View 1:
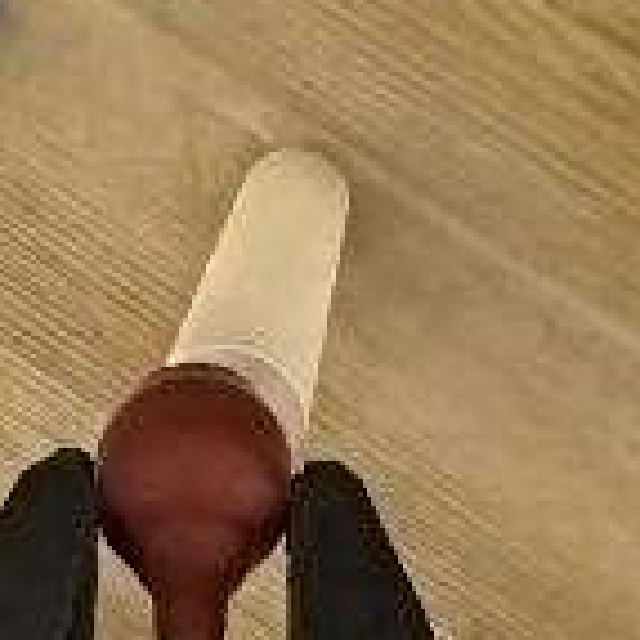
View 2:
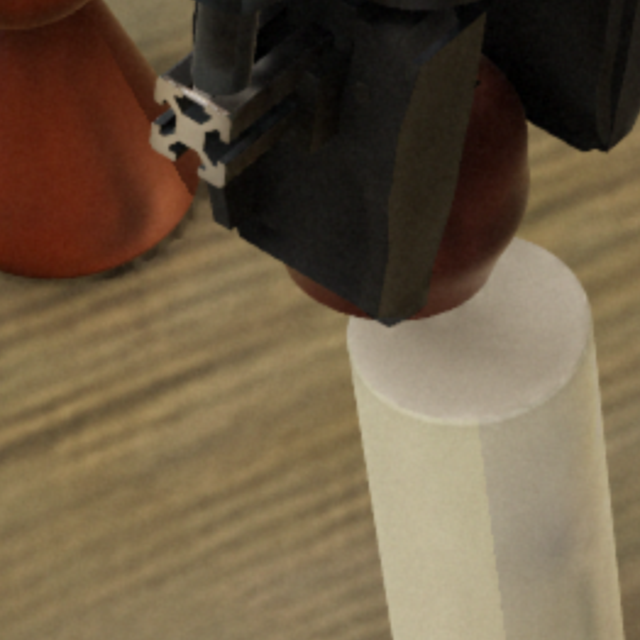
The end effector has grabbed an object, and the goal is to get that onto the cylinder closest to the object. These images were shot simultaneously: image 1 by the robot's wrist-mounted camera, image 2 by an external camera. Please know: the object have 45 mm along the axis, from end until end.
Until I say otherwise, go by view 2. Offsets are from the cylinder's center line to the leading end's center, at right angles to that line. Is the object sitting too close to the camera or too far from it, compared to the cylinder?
Too far

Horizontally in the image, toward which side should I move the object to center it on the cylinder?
The right.

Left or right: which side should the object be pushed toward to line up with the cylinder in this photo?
right

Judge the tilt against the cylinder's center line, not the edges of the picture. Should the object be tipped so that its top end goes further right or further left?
left

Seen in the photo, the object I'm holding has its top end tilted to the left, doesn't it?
No

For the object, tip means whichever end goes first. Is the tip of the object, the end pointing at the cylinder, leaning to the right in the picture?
No

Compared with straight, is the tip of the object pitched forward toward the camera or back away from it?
The tip is pitched forward toward the camera.

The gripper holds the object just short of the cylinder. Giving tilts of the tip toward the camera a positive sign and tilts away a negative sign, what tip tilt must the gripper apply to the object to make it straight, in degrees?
-9°

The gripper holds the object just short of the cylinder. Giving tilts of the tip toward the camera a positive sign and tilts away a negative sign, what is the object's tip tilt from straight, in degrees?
+9°
